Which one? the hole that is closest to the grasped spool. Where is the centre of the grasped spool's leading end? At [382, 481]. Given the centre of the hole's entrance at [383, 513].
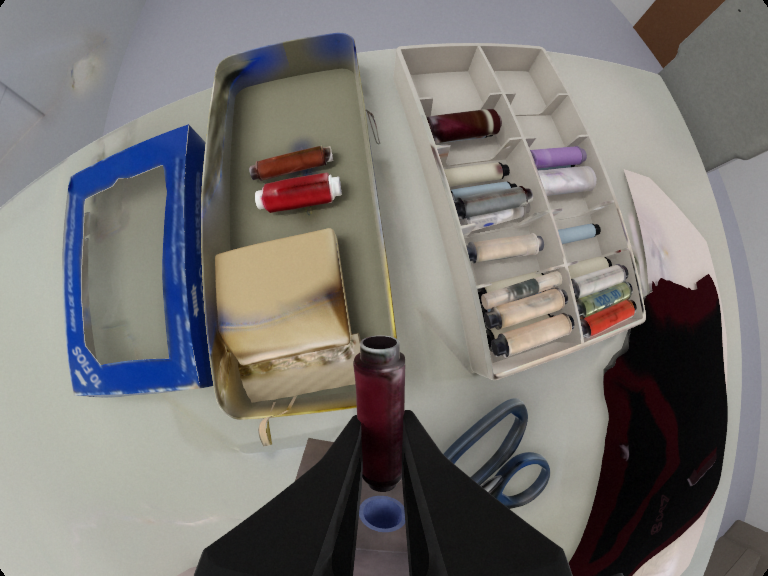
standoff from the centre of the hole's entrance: 23.8 mm
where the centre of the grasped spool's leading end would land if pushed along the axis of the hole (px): [374, 515]
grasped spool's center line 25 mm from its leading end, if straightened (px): [392, 435]
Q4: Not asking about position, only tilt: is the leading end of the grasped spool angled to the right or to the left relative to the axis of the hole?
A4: right
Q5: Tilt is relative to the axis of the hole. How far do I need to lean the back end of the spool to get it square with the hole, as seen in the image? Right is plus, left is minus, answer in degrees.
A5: 9°
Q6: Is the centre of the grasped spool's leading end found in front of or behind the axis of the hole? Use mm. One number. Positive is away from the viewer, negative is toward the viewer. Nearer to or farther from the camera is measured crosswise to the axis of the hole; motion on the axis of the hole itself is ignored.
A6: -2.4
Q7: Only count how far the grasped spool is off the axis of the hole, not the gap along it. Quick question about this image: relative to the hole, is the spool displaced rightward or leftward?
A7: It's displaced leftward.
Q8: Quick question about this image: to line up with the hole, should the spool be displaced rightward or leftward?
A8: It should be displaced rightward.
